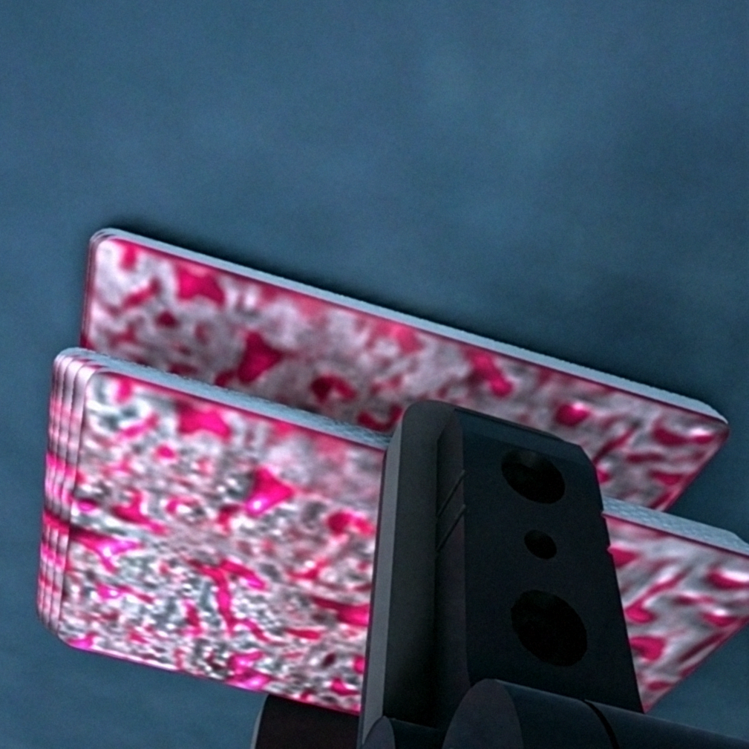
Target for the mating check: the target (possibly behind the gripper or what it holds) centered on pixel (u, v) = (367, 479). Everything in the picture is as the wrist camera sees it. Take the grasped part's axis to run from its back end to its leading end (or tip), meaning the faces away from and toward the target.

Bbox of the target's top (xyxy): [62, 228, 742, 647]
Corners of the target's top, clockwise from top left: (91,228), (742,425), (551,647), (62,523)
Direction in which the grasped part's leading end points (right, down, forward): [0.09, -0.63, 0.77]
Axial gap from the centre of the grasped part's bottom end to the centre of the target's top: 14.4 mm
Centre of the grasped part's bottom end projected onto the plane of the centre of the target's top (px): (365,503)
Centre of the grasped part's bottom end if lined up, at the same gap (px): (358,556)
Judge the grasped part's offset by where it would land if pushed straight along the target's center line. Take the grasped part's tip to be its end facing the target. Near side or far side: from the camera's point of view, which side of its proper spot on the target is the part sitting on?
Far side
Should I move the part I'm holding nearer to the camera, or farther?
I should move it nearer.
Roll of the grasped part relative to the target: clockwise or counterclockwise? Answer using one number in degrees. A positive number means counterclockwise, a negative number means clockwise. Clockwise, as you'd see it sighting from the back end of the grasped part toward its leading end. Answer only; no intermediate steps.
0.2
